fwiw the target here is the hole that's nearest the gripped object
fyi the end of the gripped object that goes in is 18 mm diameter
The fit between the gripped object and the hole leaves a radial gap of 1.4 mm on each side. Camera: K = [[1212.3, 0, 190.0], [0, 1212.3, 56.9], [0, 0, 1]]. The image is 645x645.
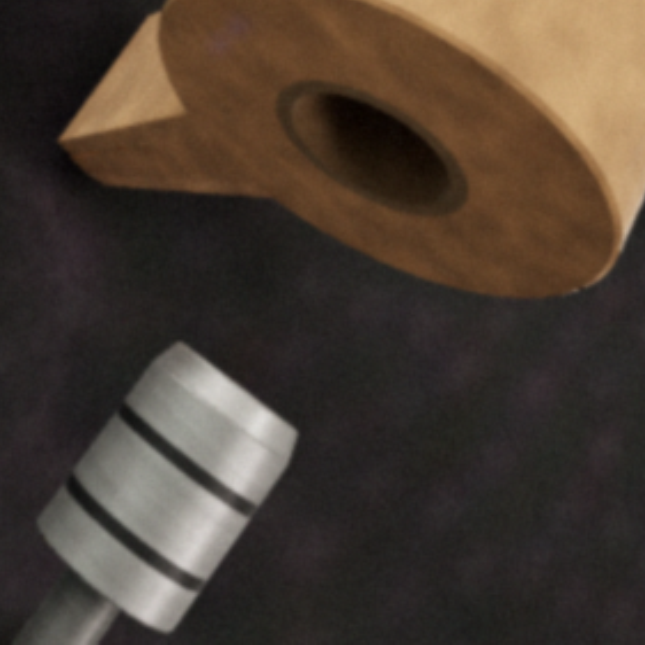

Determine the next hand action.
Tilt the gripped object's tail end 5° to the right and 14° toward the viewer, pivoting on its leading end. Shift the gripped object 2.1 mm toward the viewer. Then slide it straight in.
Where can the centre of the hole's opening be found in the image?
(368, 150)
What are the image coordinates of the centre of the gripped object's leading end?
(238, 385)
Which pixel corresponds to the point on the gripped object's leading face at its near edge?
(236, 385)
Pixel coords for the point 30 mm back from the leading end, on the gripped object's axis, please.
(67, 625)
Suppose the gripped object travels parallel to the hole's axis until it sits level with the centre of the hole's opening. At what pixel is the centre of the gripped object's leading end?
(369, 159)
